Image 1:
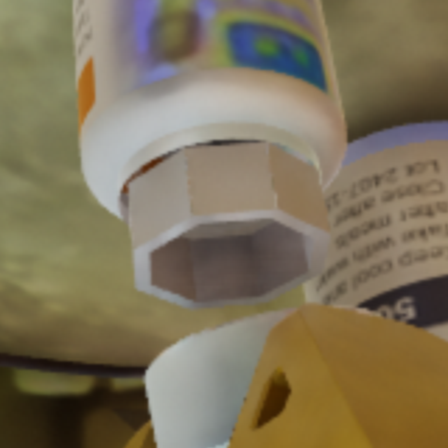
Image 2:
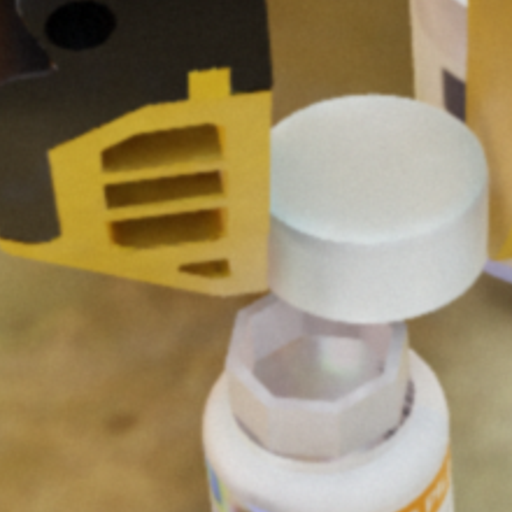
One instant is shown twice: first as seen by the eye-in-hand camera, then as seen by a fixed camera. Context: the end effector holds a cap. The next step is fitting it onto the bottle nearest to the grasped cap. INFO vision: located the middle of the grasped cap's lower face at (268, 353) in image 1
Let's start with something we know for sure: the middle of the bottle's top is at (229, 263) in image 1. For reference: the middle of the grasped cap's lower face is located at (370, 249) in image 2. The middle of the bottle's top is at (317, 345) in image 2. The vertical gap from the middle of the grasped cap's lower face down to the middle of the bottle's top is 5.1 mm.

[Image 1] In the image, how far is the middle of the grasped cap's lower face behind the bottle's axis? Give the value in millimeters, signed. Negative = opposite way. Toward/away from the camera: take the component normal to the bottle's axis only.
9.7
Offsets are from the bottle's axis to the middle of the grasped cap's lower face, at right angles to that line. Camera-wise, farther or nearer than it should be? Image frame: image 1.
Farther
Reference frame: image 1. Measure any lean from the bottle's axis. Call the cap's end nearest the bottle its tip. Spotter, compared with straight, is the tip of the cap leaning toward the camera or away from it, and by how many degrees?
Toward the camera, 6.1°
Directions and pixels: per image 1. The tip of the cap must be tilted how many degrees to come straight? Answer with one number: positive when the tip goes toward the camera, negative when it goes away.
-6.1°
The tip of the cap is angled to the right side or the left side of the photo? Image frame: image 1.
It is angled to the left side.
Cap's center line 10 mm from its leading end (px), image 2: (368, 172)
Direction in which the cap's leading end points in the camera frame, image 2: [0.05, 0.73, 0.68]
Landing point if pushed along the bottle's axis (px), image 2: (372, 283)
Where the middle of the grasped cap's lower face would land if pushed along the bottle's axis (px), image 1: (261, 306)
